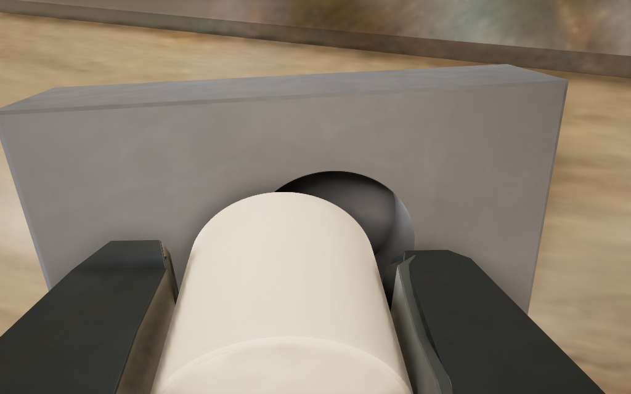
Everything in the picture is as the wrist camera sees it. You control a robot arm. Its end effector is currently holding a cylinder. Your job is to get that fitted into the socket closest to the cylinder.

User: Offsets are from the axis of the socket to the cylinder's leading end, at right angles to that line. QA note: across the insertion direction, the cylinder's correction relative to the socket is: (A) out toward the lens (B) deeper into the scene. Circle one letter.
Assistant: B

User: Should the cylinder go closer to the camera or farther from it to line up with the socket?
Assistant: Farther

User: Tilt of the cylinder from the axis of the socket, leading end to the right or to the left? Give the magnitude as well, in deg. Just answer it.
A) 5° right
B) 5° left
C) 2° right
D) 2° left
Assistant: C

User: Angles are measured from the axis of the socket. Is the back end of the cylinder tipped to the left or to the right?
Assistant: left

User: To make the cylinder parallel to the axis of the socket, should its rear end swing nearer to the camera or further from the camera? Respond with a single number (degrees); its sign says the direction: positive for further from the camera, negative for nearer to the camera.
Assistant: -5

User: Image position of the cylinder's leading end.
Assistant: (282, 270)

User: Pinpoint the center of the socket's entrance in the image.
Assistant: (331, 249)

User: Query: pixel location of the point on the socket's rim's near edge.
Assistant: (322, 169)

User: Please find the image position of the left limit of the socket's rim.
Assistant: (246, 261)

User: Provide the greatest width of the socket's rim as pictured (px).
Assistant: 170 px

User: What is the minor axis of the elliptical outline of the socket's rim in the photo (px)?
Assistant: 144 px

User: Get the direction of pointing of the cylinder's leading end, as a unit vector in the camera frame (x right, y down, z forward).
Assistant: [-0.06, -0.46, 0.88]

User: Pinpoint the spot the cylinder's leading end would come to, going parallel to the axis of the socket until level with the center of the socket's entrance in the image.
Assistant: (281, 237)

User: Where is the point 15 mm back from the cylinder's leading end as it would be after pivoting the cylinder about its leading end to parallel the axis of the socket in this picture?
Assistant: (284, 328)

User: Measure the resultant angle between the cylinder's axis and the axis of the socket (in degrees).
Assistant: 5°
